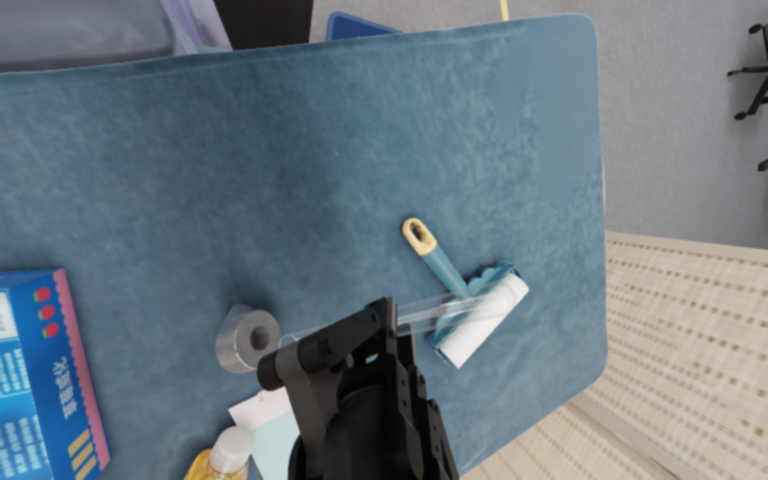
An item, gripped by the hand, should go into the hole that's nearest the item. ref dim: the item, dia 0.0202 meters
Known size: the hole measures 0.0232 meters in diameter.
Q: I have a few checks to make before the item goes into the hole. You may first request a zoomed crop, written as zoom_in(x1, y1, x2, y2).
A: zoom_in(200, 300, 310, 410)
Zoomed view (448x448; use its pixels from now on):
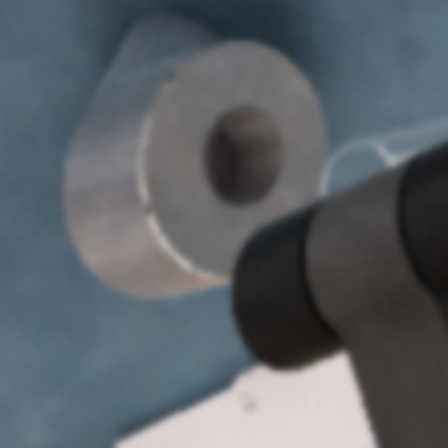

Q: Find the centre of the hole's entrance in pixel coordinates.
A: x=245, y=154

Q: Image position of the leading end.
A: x=358, y=186

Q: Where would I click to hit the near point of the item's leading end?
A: x=319, y=198

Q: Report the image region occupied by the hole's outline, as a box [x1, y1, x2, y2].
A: [203, 104, 283, 206]

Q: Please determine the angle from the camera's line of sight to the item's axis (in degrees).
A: 38°

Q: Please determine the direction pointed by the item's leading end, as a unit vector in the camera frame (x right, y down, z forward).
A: [-0.82, 0.34, 0.46]

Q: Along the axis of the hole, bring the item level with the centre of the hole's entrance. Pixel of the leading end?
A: x=249, y=214

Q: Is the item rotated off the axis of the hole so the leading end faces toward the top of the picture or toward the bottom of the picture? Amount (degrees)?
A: up, 1°

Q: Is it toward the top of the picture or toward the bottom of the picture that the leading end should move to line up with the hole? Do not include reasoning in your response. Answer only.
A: up

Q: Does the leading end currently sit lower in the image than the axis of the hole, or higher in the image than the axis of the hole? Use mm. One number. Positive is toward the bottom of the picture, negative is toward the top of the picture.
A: 13.6

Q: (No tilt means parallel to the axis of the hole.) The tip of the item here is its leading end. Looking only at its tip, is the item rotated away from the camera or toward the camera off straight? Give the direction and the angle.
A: Away from the camera, 10°

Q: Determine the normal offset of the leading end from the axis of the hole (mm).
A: 13.6 mm
